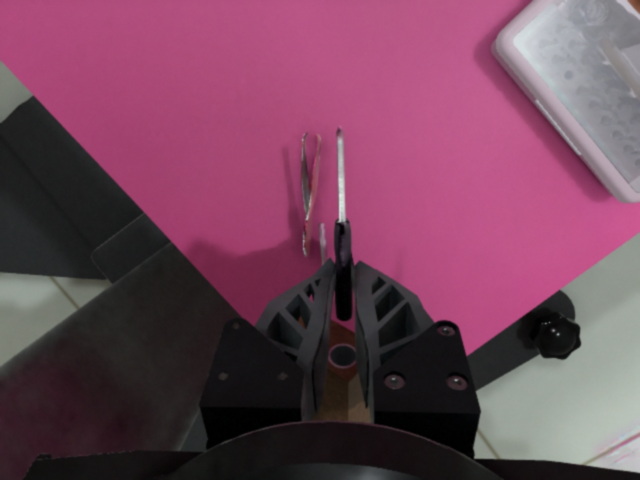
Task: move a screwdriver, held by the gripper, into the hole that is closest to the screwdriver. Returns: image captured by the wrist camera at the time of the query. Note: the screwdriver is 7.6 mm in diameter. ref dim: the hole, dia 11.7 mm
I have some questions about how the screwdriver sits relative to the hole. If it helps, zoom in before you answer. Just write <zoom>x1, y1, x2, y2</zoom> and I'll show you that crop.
<zoom>280, 230, 440, 390</zoom>
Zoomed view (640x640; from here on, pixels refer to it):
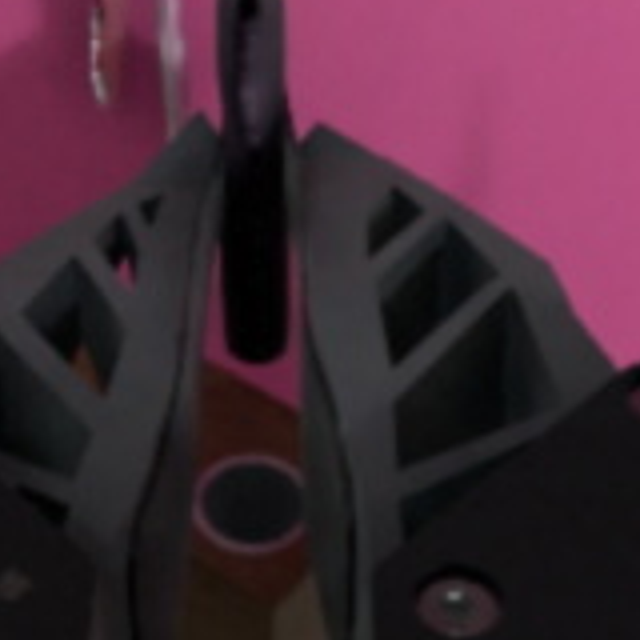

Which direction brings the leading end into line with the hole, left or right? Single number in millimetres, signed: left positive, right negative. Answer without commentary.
1

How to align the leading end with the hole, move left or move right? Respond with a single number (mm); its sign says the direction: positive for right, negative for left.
-1

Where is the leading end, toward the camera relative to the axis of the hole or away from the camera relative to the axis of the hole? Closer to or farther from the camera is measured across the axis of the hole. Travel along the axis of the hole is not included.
Away

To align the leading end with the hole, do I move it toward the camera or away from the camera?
Toward

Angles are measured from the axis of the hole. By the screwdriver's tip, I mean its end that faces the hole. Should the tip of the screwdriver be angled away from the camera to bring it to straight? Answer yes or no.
yes

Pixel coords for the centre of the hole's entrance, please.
(252, 502)

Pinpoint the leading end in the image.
(257, 346)

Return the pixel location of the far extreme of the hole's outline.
(252, 462)

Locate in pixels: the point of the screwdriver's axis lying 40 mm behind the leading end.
(248, 26)

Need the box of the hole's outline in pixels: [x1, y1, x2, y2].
[200, 462, 304, 544]

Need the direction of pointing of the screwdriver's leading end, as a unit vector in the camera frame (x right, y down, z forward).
[0.05, 0.85, 0.52]

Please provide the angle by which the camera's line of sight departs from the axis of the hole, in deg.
41 deg

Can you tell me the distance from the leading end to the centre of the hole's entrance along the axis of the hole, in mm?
23 mm

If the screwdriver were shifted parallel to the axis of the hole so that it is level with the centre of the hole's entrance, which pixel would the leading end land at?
(258, 491)

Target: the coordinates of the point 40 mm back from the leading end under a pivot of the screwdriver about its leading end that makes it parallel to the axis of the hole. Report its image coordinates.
(256, 47)

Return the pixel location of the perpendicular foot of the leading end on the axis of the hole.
(251, 357)
